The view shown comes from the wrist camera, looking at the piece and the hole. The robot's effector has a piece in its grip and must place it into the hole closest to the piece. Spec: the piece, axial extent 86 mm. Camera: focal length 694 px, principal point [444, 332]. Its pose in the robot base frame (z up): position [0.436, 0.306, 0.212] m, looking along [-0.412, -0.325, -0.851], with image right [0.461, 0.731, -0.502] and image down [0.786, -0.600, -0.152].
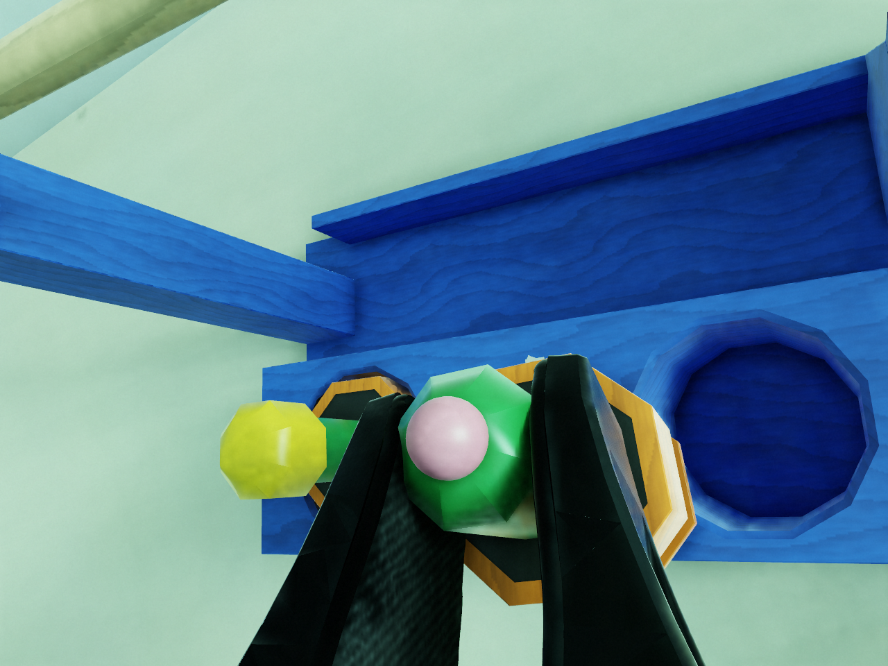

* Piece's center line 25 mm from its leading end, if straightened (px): [553, 502]
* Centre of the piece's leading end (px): [595, 496]
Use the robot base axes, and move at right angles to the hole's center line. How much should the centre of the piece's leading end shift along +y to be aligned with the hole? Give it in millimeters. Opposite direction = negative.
34.4
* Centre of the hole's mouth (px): [743, 422]
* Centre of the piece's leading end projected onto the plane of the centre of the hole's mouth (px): [602, 495]
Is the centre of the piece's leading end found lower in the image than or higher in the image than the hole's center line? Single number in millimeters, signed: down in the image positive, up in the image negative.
15.7
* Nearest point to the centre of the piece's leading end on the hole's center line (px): [739, 421]
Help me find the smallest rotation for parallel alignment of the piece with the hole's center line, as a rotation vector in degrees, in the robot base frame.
[9, 3, 0]
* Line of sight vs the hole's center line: 7.4 degrees
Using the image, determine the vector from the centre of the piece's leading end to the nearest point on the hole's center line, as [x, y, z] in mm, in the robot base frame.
[3.2, 34.4, 0.0]
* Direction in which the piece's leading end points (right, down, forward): [0.41, 0.29, 0.87]
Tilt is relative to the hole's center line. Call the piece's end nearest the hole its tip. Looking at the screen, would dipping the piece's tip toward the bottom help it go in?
No
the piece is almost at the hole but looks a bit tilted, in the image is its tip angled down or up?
its tip is angled down.
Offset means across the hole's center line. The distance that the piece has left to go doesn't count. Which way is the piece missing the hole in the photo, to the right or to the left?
It's missing it to the left.
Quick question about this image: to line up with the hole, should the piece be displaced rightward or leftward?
It should be displaced rightward.
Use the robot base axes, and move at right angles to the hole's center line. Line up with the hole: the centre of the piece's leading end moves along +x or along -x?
+x
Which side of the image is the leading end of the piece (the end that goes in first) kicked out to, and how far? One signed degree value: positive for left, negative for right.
5.9°
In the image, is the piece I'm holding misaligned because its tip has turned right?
No
